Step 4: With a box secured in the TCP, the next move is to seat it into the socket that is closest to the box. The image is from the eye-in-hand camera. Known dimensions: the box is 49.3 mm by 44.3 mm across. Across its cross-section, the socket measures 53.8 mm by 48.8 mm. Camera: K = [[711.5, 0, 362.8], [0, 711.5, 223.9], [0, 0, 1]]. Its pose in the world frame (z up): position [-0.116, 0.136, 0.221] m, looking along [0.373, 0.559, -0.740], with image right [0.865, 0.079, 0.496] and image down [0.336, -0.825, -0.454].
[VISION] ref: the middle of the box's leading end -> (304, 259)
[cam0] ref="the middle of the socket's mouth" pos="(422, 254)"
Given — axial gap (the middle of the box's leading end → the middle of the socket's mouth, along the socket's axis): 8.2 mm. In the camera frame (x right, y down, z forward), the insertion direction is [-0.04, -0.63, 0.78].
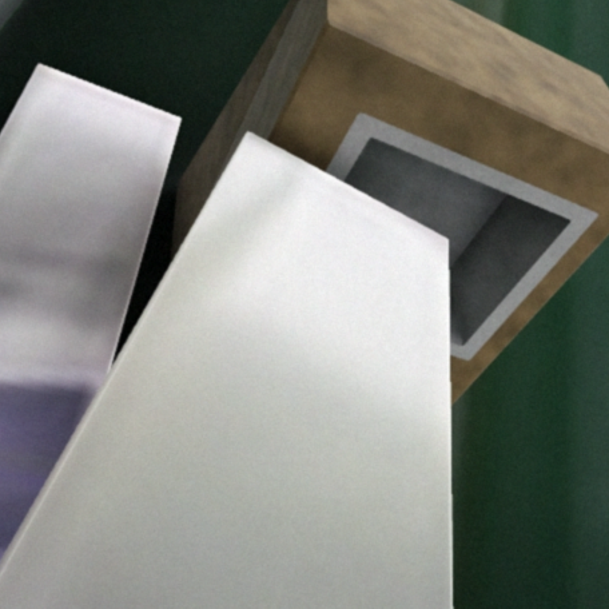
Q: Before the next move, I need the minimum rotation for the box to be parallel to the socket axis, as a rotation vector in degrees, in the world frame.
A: [3, 3, 10]

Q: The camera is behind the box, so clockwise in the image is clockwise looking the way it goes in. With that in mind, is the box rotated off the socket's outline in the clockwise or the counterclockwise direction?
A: It's rotated off in the clockwise direction.

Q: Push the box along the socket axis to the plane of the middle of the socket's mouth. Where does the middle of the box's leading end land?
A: (305, 236)

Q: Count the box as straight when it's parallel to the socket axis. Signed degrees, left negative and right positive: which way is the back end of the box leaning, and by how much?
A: -7°

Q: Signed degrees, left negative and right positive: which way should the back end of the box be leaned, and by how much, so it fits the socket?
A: +7°

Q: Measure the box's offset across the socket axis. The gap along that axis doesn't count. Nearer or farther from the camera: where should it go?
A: farther

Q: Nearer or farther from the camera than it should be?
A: nearer

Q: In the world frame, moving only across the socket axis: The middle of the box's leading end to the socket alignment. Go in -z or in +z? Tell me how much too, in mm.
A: +z, 8 mm

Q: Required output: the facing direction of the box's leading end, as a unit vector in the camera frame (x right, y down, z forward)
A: [0.10, -0.52, 0.85]

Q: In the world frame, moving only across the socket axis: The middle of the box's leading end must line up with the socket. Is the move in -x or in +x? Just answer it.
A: +x

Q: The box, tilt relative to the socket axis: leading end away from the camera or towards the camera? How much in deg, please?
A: Away, 8 degrees

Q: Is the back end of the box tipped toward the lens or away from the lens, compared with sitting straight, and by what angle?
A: Toward the lens, 8°

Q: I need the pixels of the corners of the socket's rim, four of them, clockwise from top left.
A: (370, 136), (572, 220), (462, 346), (281, 287)

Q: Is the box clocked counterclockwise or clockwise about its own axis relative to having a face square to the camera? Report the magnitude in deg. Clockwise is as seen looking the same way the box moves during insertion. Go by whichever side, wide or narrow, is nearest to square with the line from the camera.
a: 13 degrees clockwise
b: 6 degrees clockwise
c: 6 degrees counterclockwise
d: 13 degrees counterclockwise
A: a

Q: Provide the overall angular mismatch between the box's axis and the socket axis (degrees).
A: 11 degrees
